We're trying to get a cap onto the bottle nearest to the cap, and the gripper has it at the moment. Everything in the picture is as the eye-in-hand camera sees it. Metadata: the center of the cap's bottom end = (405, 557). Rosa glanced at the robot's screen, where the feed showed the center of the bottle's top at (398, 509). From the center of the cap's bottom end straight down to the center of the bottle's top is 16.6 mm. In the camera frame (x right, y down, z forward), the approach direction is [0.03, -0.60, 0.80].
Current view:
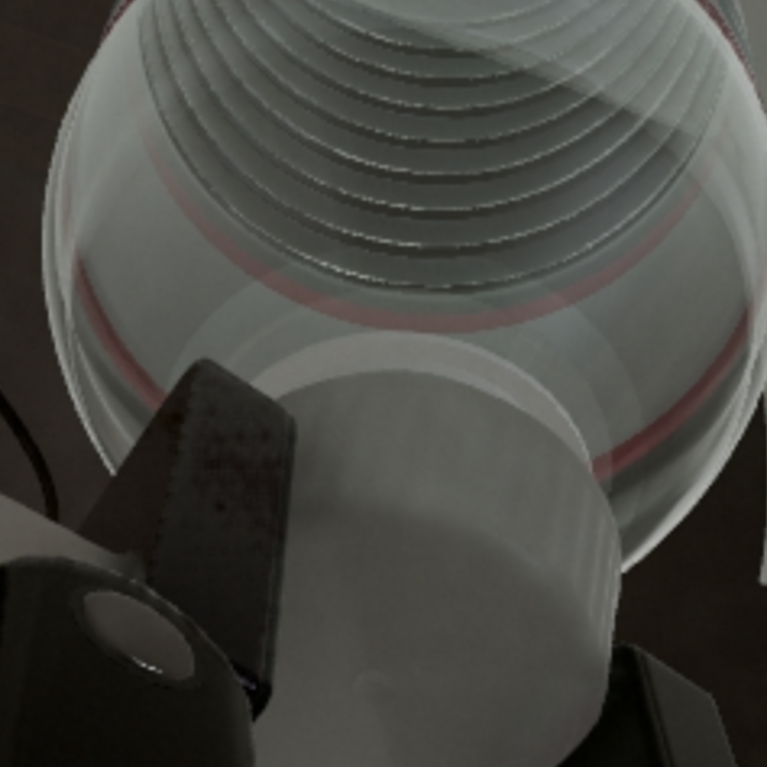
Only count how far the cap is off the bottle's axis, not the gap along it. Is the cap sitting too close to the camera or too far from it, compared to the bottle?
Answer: Too close

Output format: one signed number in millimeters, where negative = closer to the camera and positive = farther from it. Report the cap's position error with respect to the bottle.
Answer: -8

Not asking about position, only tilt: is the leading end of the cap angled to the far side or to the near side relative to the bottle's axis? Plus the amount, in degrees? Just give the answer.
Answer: 0°

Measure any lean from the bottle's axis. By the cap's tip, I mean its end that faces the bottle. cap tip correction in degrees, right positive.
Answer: -6

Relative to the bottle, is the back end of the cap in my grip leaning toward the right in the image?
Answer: No

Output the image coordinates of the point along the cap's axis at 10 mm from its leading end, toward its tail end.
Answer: (381, 656)

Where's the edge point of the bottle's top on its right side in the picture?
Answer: (595, 524)

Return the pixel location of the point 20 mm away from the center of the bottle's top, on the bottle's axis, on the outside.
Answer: (384, 691)

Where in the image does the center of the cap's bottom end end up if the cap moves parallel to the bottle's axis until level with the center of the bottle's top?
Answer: (415, 413)

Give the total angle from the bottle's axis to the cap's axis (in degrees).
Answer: 6
